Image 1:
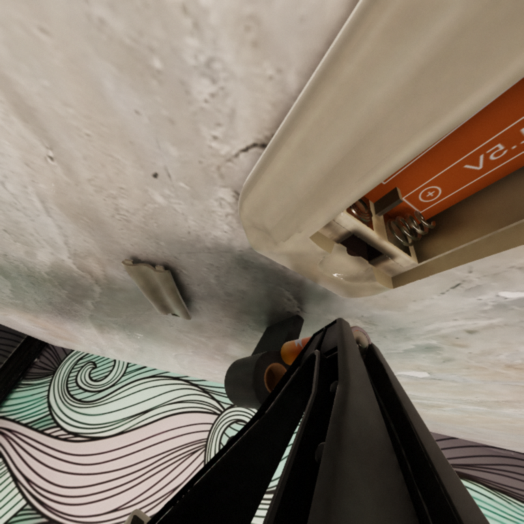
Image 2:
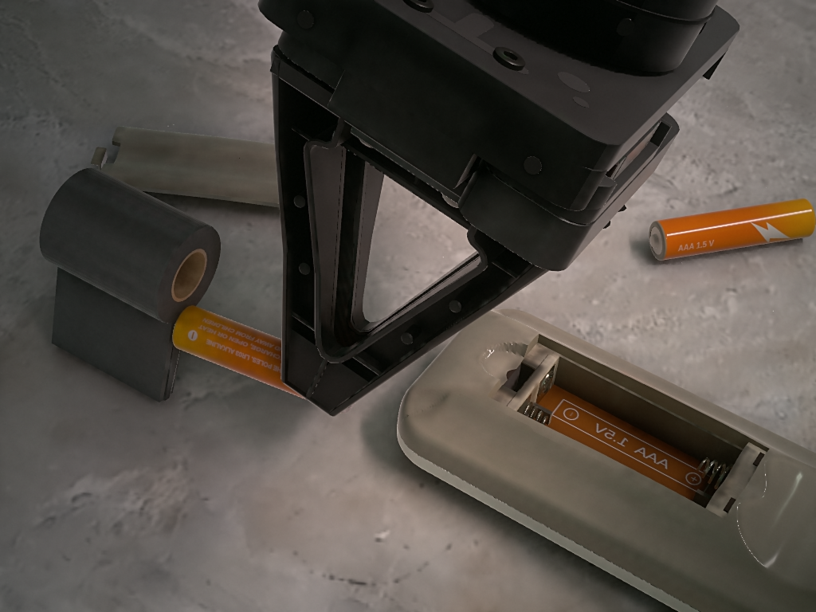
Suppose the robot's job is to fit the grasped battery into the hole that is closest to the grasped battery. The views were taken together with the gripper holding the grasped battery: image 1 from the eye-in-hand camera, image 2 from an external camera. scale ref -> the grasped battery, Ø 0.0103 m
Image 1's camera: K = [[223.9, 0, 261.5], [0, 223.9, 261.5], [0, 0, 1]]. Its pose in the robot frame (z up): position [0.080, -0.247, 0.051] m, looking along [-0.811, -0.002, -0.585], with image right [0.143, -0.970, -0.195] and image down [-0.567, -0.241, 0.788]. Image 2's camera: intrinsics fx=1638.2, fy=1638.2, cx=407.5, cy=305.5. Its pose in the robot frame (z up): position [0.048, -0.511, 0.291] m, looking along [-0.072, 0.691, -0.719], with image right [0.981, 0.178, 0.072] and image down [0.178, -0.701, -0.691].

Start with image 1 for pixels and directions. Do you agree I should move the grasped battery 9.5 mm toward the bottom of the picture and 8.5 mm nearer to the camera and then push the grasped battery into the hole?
No. Tilt the grasped battery's rear end 2.4° toward the top of the picture and 5.5° further from the camera, pivoting on its leading end. Then make that move, and guide it straight in.

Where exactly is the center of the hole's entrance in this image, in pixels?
(276, 378)

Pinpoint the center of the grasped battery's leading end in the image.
(289, 353)

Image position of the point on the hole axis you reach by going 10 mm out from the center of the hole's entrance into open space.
(290, 377)

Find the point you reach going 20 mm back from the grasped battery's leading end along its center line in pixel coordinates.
(315, 349)

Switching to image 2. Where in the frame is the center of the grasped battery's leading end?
(182, 325)

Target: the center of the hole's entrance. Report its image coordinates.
(189, 275)

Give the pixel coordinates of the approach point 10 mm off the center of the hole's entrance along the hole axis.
(226, 294)

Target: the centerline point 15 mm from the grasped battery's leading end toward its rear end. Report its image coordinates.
(240, 348)

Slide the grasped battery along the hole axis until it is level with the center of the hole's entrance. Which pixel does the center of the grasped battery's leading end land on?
(179, 324)

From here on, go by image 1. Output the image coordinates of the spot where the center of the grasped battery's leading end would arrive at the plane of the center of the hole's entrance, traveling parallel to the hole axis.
(288, 353)

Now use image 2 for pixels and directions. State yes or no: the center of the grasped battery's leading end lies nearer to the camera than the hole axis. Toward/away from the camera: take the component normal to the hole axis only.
No

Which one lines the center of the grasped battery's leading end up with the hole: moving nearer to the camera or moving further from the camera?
Nearer
